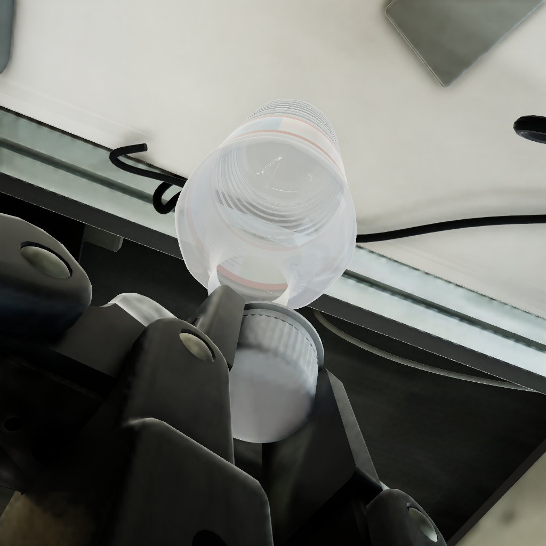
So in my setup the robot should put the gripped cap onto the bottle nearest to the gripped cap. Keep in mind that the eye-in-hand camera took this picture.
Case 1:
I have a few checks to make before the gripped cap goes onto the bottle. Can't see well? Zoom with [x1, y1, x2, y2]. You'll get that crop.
[120, 200, 360, 440]
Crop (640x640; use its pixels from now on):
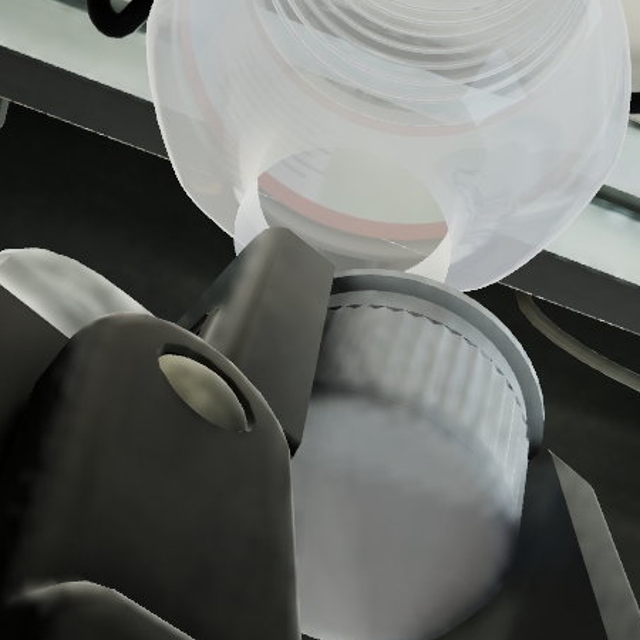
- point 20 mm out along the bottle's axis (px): (330, 287)
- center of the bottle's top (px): (356, 193)
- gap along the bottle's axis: 32 mm
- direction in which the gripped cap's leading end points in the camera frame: [0.17, -0.42, 0.89]
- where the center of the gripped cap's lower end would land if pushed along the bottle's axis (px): (416, 229)
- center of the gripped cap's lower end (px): (387, 403)
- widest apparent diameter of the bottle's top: 213 px
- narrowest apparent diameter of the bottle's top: 187 px
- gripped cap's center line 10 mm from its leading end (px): (365, 475)

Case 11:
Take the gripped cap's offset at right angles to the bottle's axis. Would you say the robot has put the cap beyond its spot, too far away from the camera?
Yes

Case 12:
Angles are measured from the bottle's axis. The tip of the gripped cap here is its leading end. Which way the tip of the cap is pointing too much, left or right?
It points too much to the right.
